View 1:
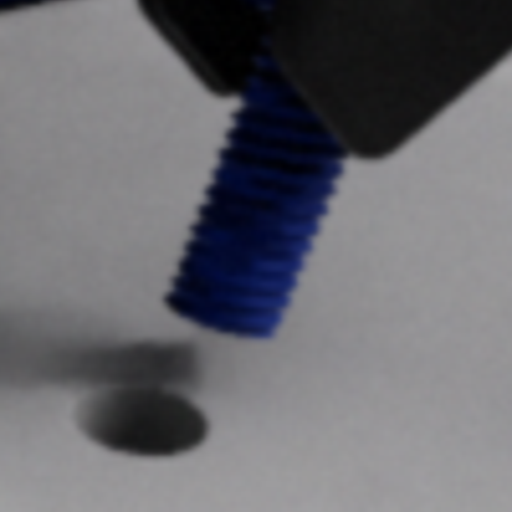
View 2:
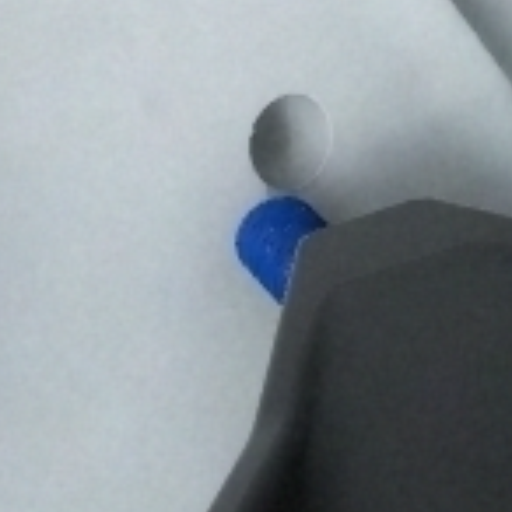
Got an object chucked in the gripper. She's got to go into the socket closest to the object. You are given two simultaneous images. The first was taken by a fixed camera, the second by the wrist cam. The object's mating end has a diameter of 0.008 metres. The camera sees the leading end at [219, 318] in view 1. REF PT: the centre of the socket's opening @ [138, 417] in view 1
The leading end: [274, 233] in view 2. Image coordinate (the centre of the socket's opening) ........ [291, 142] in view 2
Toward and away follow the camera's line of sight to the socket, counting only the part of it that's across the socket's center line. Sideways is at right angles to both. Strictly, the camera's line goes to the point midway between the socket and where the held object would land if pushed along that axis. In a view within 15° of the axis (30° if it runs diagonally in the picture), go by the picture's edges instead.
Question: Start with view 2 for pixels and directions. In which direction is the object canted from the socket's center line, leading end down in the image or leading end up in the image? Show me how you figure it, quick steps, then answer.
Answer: Leading end at [274, 233]
10 mm back along its center line: [322, 282]
If it were straight, that would be at [337, 257]
The difference has a component of 28.5 px down in the image
At about 11.58 px/mm, that's 28.5 / 11.58 = 2.5 mm
Its rear end leans asin(2.5 / 10) = 14° that way, so its leading end points up in the image
=> Up

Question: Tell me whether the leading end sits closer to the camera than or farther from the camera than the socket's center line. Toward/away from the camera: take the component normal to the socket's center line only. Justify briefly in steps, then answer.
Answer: View 2: leading end at [274, 233], socket at [291, 142]
View 1: leading end at [219, 318], socket at [138, 417]
Let g be the gap along the axis, d the offset away from view 2's camera, and s the offset downward in view 2
s ≈ 8.5 mm
In view 2 it looks 1.0 mm out along the axis: 0.58 g + 0.82 d - 0.04 s = 1.0
In view 1 it looks 7.9 mm out along the axis: 0.85 g + 0.13 d + 0.5 s = 7.9
Solving: g = 4.5 mm, d = -1.6 mm
=> Closer

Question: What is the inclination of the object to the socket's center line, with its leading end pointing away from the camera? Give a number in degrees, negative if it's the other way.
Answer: 3
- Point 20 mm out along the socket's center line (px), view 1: [207, 141]
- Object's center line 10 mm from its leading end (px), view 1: [273, 178]
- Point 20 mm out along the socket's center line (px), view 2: [421, 180]
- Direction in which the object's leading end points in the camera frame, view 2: [-0.46, -0.36, 0.81]
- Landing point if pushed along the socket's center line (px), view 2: [249, 223]
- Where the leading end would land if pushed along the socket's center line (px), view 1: [204, 372]

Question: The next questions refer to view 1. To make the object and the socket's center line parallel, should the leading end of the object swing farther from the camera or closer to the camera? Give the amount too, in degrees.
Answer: Farther, 13°
